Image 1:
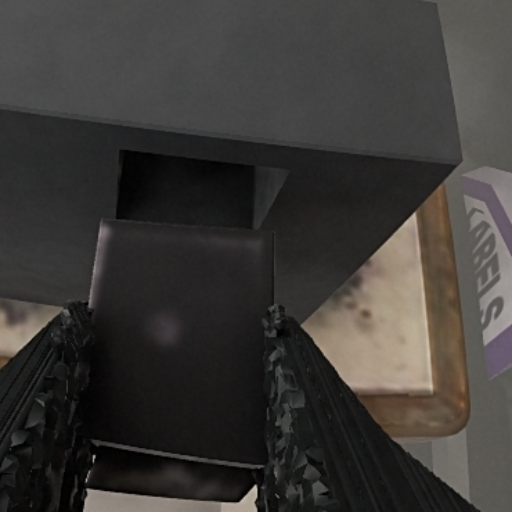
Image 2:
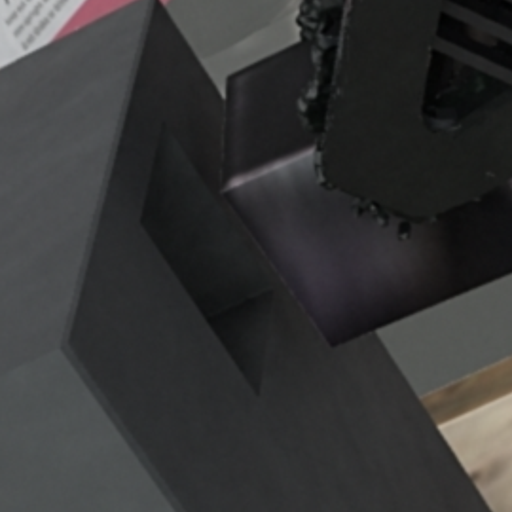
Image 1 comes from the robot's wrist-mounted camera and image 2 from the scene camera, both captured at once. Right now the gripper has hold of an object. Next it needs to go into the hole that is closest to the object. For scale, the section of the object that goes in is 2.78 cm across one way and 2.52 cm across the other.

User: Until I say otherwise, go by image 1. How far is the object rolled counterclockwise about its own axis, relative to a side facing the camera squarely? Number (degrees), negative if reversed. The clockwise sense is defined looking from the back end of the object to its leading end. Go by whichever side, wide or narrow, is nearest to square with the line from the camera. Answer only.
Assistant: 2.6
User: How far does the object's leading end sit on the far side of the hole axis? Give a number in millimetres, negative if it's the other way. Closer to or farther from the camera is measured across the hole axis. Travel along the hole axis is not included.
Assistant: -2.0
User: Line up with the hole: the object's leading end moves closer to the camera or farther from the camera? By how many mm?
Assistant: Farther, 2.0 mm
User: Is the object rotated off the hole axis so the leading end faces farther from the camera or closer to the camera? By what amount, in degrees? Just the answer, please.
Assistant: Closer, 1.1°
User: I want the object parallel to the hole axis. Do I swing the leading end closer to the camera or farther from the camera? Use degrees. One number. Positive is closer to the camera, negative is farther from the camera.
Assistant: -1.1
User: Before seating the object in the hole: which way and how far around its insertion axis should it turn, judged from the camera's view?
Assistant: clockwise 7.7°
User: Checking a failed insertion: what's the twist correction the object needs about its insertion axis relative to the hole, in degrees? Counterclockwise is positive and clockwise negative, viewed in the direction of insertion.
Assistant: -7.7°
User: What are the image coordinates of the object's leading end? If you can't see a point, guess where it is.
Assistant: (189, 256)
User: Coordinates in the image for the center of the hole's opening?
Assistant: (194, 199)
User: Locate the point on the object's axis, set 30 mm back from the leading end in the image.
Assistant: (171, 446)
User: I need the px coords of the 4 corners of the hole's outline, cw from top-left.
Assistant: (119, 148), (290, 169), (253, 238), (114, 222)
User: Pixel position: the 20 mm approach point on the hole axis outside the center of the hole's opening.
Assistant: (185, 314)
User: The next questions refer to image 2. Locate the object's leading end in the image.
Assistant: (276, 211)
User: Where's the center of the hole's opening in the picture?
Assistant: (210, 256)
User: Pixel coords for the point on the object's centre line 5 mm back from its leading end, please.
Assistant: (312, 196)
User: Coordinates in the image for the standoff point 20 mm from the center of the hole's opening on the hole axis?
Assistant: (347, 193)
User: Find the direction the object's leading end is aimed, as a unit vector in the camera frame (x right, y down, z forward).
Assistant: [-0.85, 0.39, 0.34]
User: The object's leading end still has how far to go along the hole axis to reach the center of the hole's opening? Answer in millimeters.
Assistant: 11.0 mm
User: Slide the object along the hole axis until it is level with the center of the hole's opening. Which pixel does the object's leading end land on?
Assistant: (201, 246)
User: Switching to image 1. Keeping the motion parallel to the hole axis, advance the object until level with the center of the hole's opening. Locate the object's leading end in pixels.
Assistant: (193, 194)
